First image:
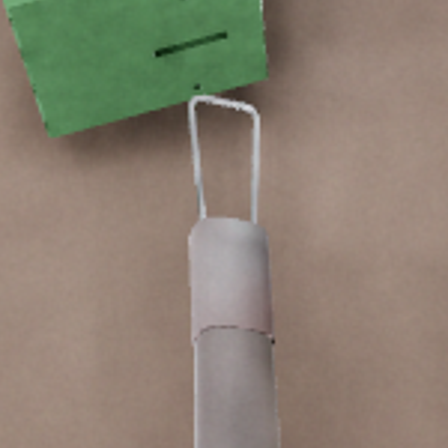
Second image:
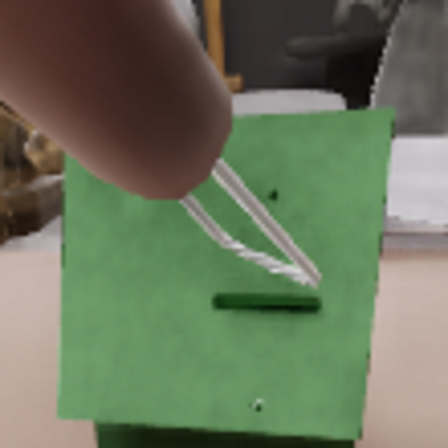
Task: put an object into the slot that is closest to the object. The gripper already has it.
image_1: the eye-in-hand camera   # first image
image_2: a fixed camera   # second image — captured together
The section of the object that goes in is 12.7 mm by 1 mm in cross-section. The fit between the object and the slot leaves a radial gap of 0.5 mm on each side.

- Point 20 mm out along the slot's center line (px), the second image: (247,276)
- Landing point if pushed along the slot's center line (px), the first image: (201,34)
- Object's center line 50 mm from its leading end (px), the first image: (234,355)
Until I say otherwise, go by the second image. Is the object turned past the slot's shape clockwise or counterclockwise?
clockwise
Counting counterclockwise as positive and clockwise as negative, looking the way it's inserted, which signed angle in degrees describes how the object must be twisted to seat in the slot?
24°
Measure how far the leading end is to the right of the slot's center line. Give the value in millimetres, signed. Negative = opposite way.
2
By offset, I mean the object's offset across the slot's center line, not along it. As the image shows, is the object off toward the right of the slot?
Yes
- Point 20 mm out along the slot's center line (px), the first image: (221,135)
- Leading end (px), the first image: (223,99)
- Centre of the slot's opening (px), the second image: (265,303)
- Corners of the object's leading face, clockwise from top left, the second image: (234,243), (323,281), (318,290), (230,251)
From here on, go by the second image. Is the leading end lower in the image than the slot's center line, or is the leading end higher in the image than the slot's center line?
Higher
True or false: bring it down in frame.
True
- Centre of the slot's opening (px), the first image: (190,44)
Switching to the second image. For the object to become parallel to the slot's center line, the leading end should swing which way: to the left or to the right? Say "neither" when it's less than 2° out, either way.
Left
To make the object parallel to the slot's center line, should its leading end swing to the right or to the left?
Left
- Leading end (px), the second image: (275,266)
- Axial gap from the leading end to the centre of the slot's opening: 14 mm
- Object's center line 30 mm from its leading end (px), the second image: (139,120)
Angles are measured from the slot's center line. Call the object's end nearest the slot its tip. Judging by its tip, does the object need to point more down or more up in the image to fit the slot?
up
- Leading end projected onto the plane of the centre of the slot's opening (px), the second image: (283,287)
